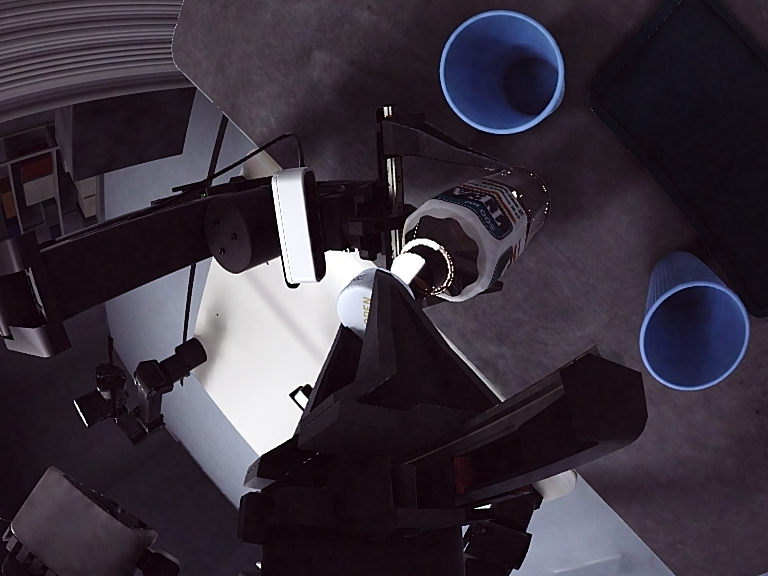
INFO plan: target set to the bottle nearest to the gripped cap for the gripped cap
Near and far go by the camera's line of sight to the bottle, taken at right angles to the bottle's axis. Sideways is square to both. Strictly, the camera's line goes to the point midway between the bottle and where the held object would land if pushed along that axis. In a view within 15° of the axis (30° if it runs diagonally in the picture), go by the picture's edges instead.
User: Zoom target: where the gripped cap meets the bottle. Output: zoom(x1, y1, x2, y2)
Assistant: zoom(320, 230, 470, 380)
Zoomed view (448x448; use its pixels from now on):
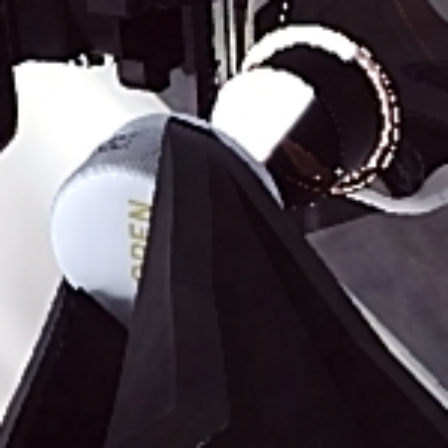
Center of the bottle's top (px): (274, 139)
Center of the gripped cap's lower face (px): (189, 204)
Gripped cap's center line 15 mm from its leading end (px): (141, 262)
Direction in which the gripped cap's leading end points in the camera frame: [0.42, -0.50, 0.76]
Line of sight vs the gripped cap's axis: 42°
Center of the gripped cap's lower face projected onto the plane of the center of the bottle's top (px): (275, 142)
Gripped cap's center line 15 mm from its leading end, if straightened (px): (127, 248)
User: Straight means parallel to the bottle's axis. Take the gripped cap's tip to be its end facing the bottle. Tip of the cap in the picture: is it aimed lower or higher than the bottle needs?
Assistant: higher
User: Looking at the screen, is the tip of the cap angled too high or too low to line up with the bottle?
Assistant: Too high
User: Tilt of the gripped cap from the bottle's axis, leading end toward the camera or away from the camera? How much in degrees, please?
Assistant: Away, 2°
